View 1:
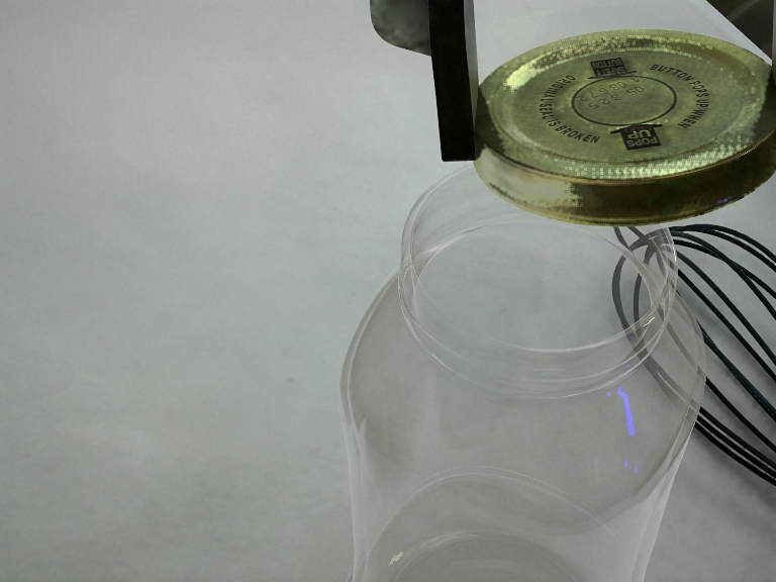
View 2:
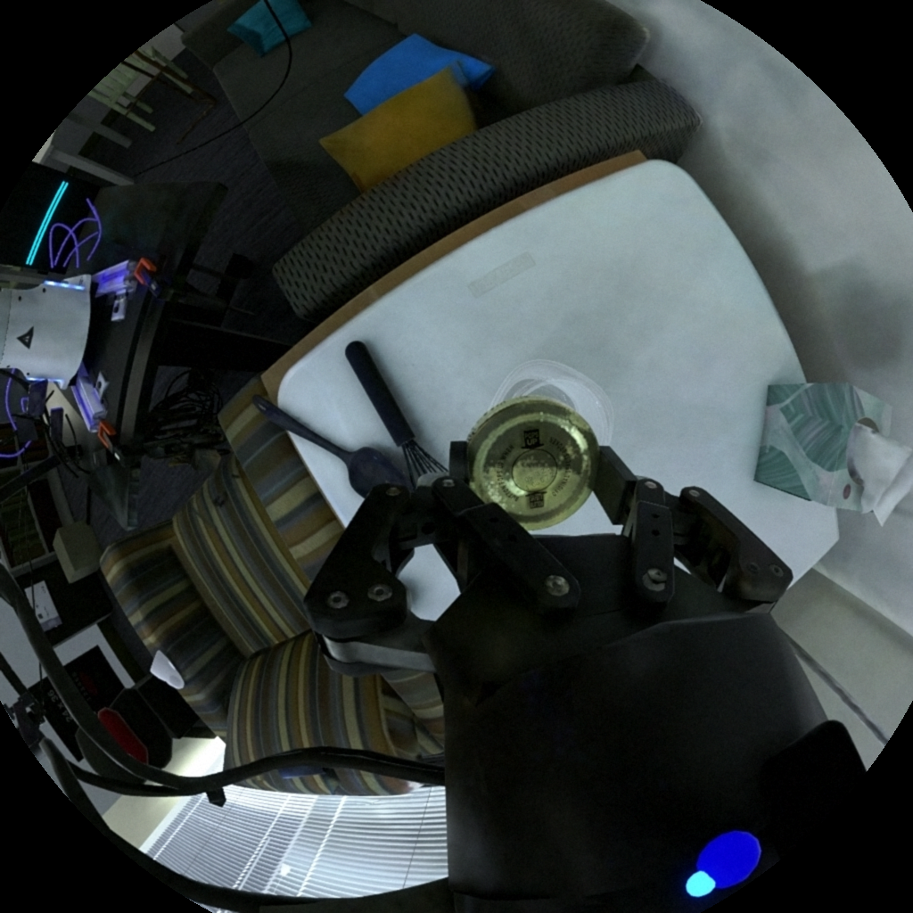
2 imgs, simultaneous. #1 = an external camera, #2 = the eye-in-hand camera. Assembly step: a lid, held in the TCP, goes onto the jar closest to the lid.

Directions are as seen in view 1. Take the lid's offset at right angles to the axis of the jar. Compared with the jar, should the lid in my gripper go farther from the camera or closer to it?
It should go closer to the camera.
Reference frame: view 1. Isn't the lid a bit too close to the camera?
No
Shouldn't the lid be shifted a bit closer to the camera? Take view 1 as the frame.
Yes
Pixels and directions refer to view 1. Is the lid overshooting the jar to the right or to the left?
right
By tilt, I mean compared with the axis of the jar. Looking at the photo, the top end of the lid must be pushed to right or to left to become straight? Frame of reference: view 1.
right
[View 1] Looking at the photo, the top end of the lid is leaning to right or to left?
left
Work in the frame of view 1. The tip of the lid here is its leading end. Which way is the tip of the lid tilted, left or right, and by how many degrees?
Right, 10 degrees
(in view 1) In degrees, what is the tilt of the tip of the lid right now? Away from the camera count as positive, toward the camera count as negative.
-12°
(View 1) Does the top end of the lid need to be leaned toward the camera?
Yes
